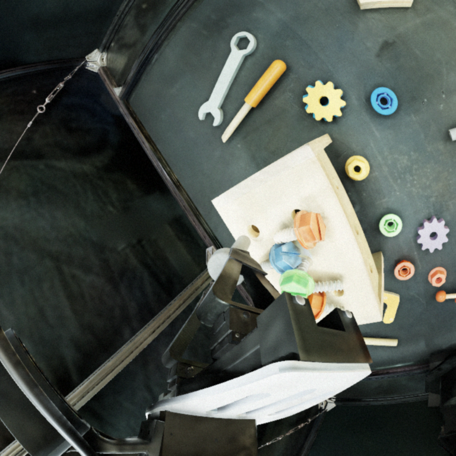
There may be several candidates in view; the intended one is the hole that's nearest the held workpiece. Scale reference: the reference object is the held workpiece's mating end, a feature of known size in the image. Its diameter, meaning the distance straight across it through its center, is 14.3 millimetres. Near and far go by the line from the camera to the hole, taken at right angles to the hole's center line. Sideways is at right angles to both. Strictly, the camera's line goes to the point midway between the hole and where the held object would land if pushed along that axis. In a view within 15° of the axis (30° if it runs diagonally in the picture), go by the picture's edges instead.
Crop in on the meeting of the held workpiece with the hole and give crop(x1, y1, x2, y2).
crop(190, 180, 290, 280)
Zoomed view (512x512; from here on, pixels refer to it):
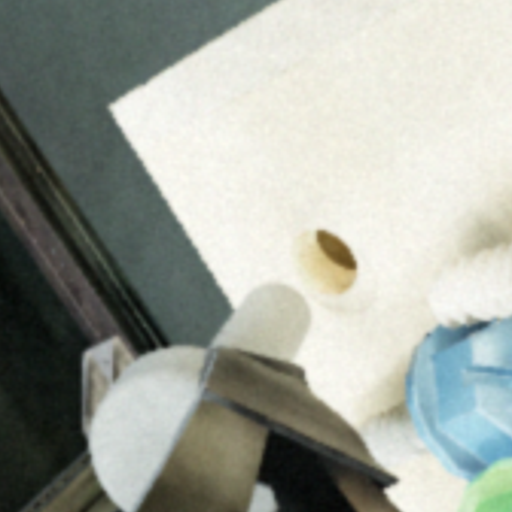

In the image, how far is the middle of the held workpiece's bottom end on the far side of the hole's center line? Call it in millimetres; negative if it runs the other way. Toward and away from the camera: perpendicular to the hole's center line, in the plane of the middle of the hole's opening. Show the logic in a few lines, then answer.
Leading end at (277, 313), hole at (323, 262)
Gap along the axis ≈ 20.2 mm
Pushed straight in, it lands at (323, 267)
Its miss has a component of 3.2 px to the far side
Scale that way ≈ 3.71 px/mm
Offset = 3.2 / 3.71 = 0.9 mm
Answer: 0.9

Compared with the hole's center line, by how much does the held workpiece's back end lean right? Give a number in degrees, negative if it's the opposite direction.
6

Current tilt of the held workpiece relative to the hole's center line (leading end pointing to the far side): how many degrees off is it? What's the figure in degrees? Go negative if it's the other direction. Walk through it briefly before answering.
If it were straight, the held workpiece would be seen about 43° from end-on
It's seen about 31° from end-on
Its back end leans 43 - 31 = 12° to the near side, so its leading end points to the far side
Answer: 12

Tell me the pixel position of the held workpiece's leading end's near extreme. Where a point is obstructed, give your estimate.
(299, 290)

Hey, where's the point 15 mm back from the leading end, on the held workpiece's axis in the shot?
(255, 349)
